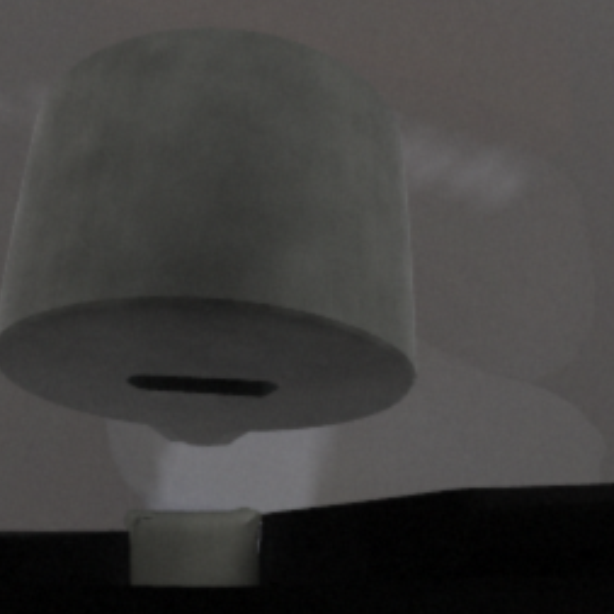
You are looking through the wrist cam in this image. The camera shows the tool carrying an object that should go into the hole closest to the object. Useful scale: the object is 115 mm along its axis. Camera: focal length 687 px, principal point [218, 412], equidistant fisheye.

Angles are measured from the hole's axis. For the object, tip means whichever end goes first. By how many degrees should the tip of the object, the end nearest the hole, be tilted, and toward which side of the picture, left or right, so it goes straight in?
4° to the right
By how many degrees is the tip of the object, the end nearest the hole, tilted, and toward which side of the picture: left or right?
4° to the left
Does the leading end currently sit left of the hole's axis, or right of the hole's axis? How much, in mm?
left, 0.3 mm
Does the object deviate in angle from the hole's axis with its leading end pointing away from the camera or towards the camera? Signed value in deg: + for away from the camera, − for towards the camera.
-11
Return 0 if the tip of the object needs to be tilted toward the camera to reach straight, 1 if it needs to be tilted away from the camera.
1
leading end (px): [192, 507]
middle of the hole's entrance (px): [202, 385]
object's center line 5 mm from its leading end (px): [192, 538]
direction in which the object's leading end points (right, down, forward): [0.00, -1.00, 0.05]
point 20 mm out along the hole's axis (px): [194, 504]
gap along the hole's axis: 20.4 mm
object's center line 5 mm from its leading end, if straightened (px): [190, 538]
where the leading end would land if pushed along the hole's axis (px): [200, 386]
